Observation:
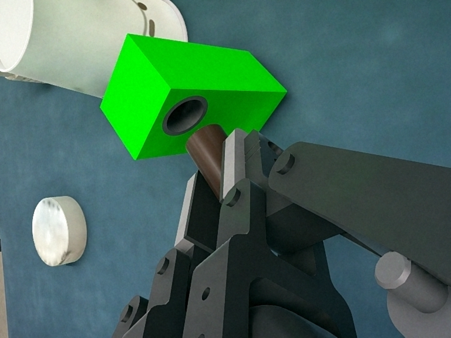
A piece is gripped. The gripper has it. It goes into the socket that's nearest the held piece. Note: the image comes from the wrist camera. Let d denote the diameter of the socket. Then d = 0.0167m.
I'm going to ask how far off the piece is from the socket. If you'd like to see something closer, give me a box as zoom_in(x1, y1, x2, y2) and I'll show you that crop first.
zoom_in(140, 80, 240, 180)
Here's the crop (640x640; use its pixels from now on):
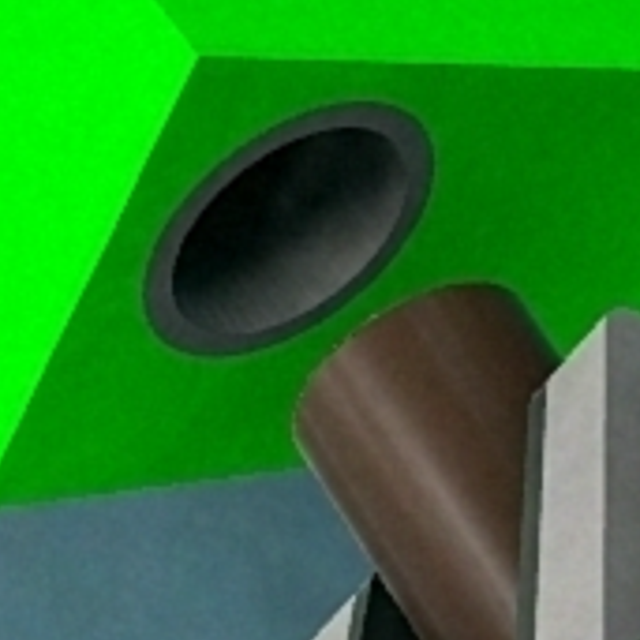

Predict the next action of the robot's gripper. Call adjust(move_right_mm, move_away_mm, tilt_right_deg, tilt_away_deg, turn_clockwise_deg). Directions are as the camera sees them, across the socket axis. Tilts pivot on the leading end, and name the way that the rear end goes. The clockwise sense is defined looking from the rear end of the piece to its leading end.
adjust(-0.5, 0.9, 4, 0, 0)
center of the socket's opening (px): (292, 234)
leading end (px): (410, 372)
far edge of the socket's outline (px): (337, 291)
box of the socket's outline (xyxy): [172, 127, 407, 334]
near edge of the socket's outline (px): (242, 170)
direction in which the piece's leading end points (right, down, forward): [-0.50, -0.77, 0.40]
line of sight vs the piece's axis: 60°
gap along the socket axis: 13.2 mm
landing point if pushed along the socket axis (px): (293, 222)
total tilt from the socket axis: 4°
